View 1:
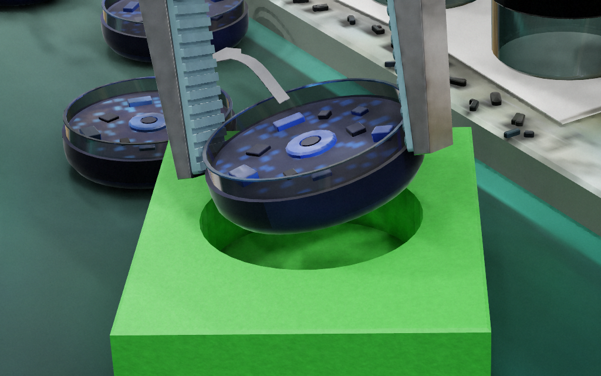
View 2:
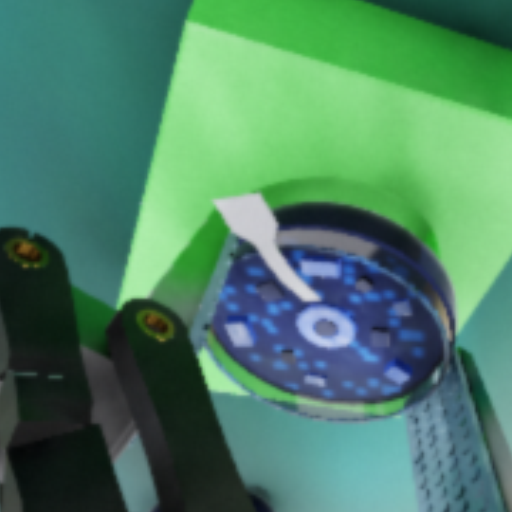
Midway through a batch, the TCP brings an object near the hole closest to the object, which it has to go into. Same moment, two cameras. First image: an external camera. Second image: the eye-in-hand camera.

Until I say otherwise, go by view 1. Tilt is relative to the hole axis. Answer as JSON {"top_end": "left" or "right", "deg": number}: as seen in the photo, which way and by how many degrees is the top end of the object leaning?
{"top_end": "left", "deg": 13}
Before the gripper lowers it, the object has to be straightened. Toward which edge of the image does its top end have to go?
Right
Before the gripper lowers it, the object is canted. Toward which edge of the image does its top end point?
Left
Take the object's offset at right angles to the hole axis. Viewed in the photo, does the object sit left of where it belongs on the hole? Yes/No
No
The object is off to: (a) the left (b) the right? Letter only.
b
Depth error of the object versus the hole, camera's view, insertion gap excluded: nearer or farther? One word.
farther
